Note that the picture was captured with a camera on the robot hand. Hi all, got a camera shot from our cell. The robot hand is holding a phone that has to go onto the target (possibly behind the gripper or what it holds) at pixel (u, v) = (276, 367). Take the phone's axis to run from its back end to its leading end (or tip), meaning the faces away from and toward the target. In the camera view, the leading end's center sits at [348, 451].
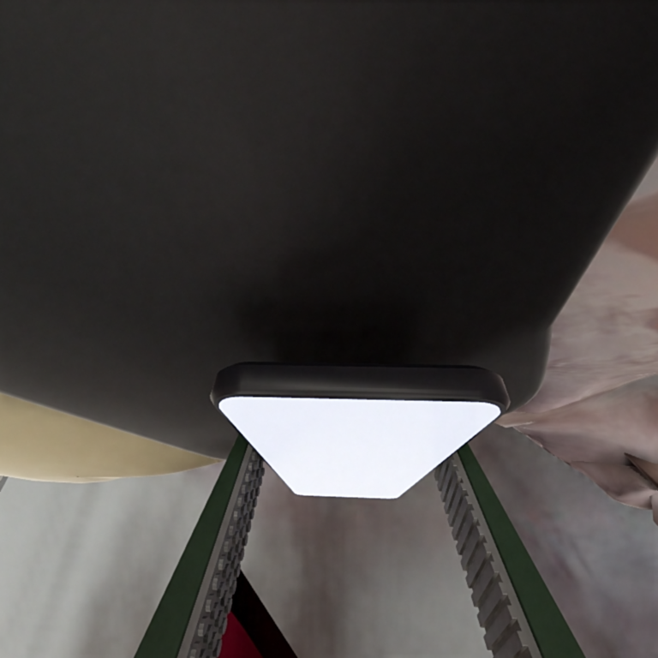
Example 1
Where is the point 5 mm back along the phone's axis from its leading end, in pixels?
[348, 463]
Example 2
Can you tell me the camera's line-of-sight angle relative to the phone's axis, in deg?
76
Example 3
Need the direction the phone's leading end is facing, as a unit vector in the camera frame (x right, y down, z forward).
[0.04, -0.80, 0.60]
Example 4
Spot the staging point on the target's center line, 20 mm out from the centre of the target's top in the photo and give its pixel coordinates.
[272, 406]
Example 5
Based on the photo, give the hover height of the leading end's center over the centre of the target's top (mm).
36.4
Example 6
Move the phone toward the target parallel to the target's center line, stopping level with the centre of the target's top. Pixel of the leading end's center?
[344, 379]
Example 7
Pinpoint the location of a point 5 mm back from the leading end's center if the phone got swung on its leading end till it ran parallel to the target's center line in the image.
[349, 463]
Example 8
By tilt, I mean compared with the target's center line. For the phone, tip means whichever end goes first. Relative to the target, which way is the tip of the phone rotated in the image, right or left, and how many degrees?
Right, 3 degrees
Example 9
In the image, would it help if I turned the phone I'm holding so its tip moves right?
No
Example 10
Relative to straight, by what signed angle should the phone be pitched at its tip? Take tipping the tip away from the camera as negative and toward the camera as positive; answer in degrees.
-2°
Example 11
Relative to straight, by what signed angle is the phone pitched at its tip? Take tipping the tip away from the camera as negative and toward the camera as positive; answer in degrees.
+2°
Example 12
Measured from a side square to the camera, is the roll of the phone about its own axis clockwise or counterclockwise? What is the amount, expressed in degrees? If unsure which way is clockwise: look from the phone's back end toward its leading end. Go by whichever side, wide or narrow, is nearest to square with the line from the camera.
1 deg clockwise
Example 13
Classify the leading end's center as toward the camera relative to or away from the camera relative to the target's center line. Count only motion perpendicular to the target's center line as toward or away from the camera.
Away
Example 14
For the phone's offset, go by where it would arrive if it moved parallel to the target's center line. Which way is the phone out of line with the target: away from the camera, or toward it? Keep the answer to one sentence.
It is out of line away from the camera.
